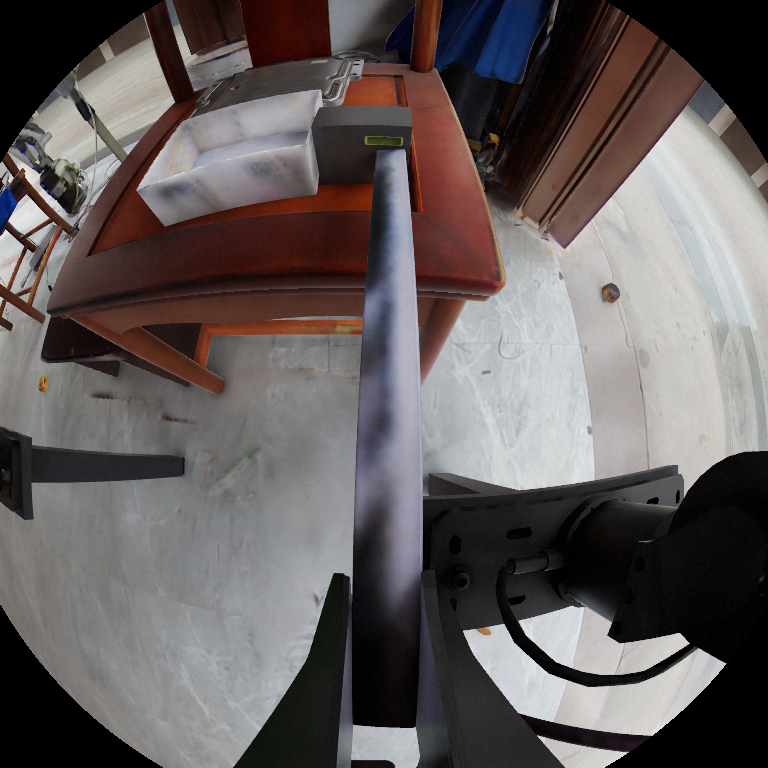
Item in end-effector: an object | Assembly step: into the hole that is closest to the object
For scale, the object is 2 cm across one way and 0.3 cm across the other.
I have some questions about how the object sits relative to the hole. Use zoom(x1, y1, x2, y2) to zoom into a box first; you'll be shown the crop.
zoom(340, 110, 460, 230)
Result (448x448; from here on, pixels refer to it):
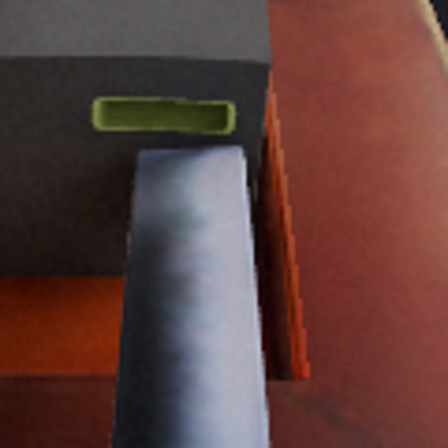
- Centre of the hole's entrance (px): [163, 115]
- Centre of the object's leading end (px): [189, 155]
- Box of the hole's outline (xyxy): [98, 99, 230, 132]
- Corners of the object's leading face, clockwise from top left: [135, 151], [243, 146], [243, 160], [137, 164]
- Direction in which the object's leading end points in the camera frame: [0.02, -0.92, 0.40]
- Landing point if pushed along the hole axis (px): [190, 151]
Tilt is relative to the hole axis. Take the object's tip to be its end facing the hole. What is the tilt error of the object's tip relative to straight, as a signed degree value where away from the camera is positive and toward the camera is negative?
+11.2°
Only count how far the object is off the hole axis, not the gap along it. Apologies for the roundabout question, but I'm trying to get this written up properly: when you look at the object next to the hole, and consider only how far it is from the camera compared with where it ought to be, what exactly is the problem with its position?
It's too far from the camera
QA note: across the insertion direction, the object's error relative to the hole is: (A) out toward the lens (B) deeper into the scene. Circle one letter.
B
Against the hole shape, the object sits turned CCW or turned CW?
CCW
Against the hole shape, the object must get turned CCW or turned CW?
CW
